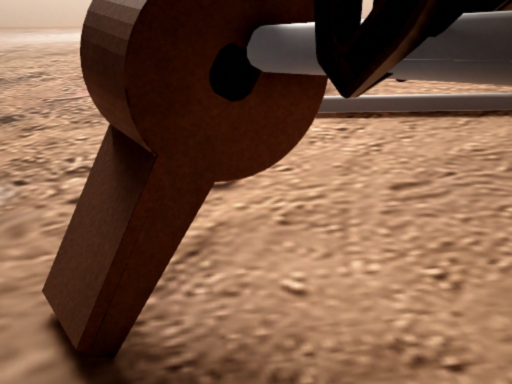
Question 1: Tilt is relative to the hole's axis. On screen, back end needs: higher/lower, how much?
Lower, 7.2°
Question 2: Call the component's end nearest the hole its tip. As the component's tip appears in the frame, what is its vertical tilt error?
Tip tilted down
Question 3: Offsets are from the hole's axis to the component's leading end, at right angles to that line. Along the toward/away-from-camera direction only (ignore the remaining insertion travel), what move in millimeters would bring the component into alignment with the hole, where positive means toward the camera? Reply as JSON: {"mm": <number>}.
{"mm": 7}
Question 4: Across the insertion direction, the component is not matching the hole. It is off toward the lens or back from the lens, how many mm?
Back from the lens, 7 mm.
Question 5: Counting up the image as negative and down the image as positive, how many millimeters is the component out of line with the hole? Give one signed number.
-9 mm
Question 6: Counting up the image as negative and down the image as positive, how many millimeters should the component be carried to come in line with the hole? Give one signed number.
+9 mm
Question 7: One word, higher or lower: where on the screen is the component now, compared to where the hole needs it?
higher
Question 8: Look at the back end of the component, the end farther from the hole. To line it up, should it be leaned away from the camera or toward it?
Away
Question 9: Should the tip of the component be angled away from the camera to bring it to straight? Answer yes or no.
no
